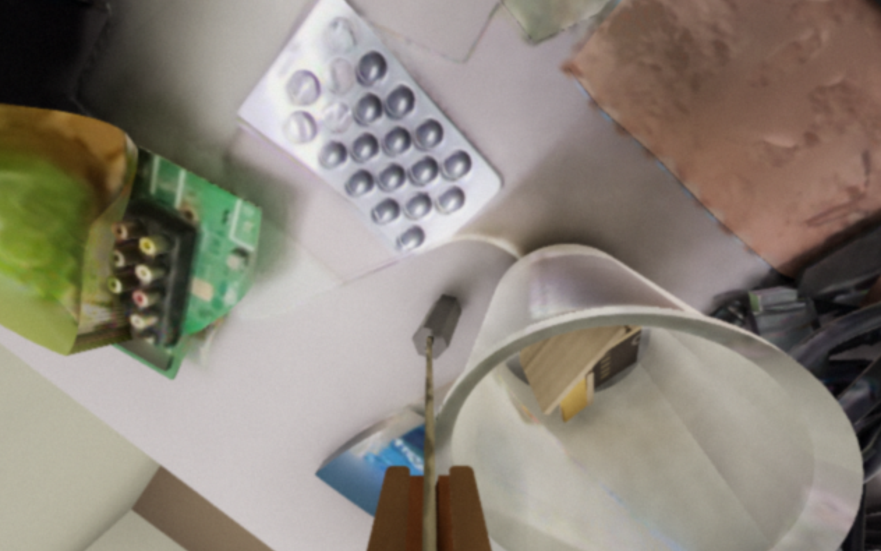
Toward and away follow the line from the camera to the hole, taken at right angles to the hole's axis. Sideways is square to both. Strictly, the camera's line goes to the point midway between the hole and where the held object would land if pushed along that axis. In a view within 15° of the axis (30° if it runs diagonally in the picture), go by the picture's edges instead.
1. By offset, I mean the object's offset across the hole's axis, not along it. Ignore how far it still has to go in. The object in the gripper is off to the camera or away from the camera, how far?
To the camera, 2.8 mm.
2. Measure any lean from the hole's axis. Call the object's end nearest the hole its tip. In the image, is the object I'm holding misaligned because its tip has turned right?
No
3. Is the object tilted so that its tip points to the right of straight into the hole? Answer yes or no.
no
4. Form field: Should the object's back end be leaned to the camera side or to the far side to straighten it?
The back end should be leaned 10° to the far side.
